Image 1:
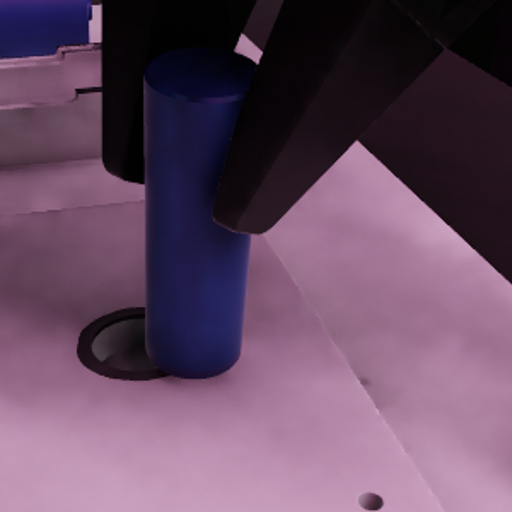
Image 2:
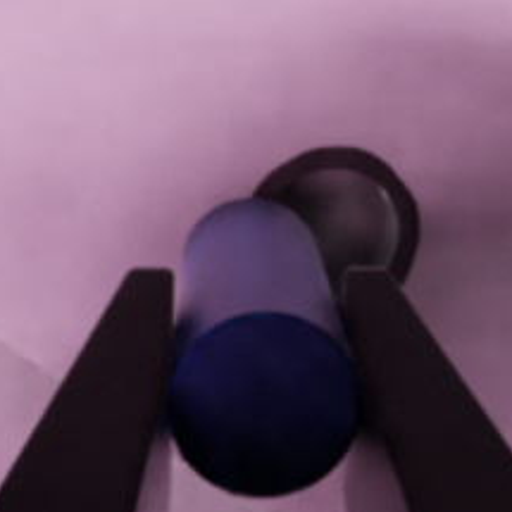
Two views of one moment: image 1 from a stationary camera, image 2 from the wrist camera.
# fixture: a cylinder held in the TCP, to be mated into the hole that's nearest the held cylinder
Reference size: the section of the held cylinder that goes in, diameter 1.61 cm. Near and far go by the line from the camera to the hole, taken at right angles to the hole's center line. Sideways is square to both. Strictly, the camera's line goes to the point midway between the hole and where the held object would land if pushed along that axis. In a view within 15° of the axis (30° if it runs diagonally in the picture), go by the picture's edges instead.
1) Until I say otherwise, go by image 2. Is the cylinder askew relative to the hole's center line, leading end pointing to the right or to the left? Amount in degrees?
4° right
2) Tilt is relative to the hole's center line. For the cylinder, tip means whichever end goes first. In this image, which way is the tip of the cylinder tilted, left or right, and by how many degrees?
Right, 4 degrees
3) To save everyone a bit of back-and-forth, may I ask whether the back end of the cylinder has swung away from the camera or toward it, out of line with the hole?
Toward
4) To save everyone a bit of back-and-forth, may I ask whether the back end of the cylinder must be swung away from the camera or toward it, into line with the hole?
Away
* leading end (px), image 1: (193, 347)
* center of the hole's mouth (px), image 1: (140, 341)
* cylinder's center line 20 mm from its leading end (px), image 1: (197, 252)
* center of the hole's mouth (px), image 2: (330, 238)
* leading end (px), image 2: (250, 264)
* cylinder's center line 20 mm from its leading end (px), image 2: (254, 309)
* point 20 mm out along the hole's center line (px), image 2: (367, 294)
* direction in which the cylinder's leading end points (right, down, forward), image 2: [-0.10, -0.15, 0.98]
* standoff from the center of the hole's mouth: 1.6 mm
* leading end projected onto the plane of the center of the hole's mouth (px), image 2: (248, 260)
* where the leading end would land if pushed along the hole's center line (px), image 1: (193, 355)
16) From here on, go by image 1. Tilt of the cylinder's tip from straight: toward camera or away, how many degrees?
Away, 8°
